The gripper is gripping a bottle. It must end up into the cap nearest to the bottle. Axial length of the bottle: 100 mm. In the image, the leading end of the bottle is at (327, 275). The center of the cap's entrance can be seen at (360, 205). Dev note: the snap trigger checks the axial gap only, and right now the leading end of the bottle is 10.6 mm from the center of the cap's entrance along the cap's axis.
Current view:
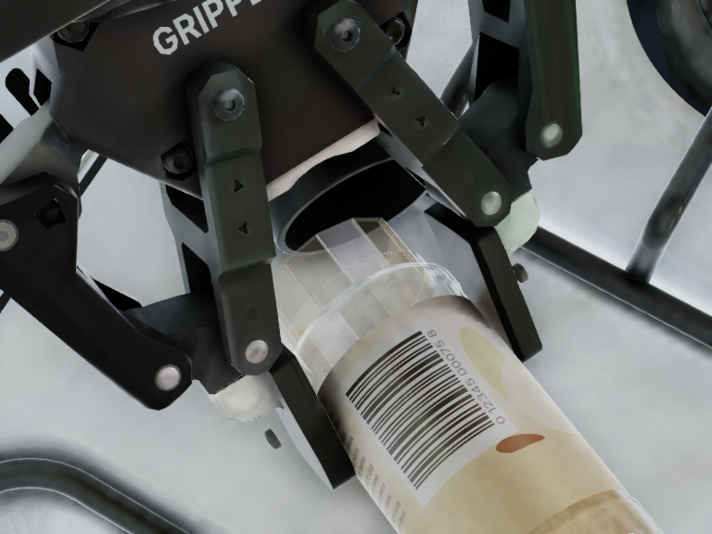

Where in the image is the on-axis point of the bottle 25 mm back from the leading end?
(386, 351)

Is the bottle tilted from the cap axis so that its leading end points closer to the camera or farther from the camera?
farther

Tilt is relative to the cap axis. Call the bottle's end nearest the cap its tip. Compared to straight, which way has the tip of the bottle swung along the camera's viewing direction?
Away from the camera

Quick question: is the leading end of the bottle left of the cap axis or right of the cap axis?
left

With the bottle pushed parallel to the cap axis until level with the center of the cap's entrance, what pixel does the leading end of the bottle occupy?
(307, 238)

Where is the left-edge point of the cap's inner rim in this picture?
(285, 246)

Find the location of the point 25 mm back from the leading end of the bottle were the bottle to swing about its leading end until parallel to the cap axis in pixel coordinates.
(376, 366)

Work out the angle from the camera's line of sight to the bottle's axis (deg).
61.3

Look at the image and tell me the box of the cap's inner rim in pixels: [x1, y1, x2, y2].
[285, 156, 436, 251]

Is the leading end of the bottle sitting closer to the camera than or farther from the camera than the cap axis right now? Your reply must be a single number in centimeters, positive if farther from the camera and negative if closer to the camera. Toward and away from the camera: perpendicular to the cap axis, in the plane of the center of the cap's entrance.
0.24

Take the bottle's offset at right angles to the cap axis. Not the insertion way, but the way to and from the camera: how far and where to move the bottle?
2.4 mm closer to the camera

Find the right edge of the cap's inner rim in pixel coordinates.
(436, 164)

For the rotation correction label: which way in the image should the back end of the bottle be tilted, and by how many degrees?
Left, 8.6°

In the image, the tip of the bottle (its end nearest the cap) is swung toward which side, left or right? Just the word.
left

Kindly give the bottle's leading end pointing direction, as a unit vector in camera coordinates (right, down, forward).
[-0.54, -0.69, 0.48]
